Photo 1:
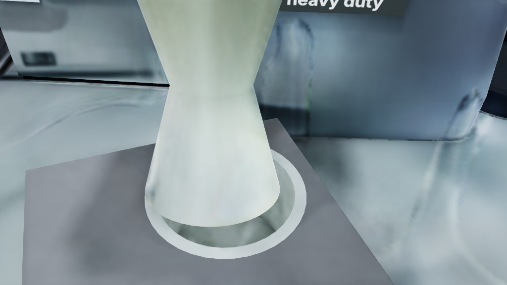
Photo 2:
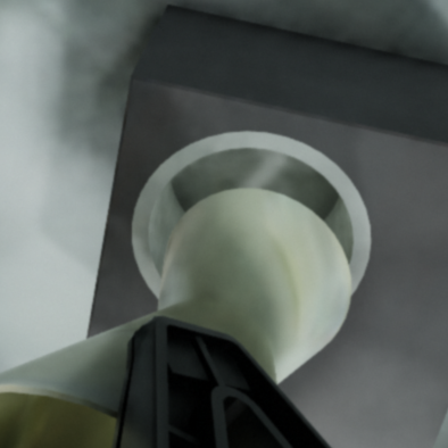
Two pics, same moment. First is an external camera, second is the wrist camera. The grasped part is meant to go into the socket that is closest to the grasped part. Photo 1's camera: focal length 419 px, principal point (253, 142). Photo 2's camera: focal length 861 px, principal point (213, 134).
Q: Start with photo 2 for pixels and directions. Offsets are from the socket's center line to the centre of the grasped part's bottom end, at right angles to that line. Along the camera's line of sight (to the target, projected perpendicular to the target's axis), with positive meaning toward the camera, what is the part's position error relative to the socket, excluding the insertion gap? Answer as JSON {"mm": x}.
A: {"mm": -5.7}
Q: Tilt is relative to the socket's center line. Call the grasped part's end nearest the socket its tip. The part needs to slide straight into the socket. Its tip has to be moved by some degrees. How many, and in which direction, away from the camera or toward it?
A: 6.8 degrees, toward the camera.
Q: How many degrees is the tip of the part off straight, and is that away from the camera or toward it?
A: 6.8°, away from the camera
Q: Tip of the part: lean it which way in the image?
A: Left
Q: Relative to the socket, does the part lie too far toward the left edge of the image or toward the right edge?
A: It lies too far toward the right edge.
